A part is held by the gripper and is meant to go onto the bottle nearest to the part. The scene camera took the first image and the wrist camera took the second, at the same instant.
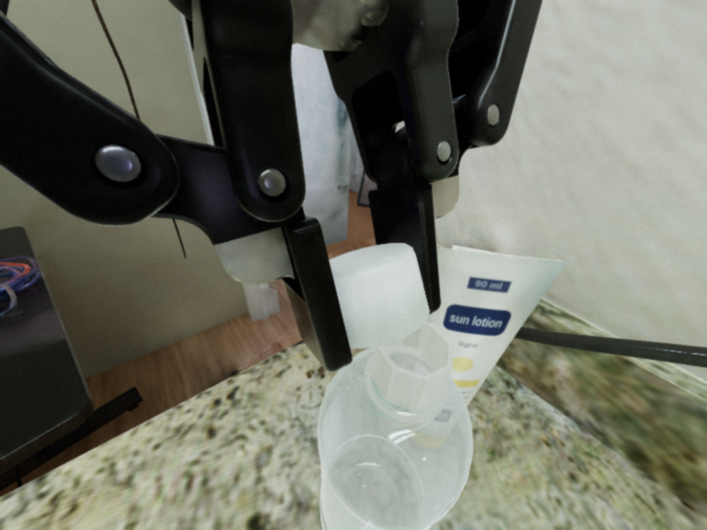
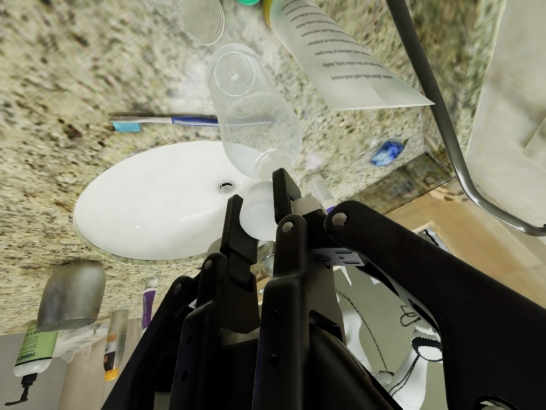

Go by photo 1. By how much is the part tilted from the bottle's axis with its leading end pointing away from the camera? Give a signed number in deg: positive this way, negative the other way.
-16
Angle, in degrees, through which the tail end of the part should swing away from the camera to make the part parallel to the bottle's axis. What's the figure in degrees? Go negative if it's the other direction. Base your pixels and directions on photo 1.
-16
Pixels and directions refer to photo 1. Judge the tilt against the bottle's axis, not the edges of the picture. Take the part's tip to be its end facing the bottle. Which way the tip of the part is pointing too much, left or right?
It points too much to the right.
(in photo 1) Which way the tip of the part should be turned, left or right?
It should be turned to the left.
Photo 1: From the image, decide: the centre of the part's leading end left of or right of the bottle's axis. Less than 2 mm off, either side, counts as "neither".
Left
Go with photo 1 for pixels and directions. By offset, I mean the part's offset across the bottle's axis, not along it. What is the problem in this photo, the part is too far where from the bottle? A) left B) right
A
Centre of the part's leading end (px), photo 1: (377, 319)
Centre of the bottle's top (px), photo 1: (415, 344)
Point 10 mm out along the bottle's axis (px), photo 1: (421, 320)
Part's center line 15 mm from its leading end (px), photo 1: (364, 270)
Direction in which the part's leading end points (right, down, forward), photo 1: [0.26, 0.94, 0.20]
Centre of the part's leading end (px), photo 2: (268, 202)
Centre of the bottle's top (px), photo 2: (283, 187)
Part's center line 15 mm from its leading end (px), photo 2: (266, 218)
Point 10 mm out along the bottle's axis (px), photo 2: (288, 199)
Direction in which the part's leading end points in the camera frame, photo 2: [0.05, -0.59, 0.81]
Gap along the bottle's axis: 9 mm
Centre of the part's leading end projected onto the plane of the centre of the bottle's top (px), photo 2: (264, 191)
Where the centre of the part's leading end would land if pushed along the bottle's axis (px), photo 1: (374, 340)
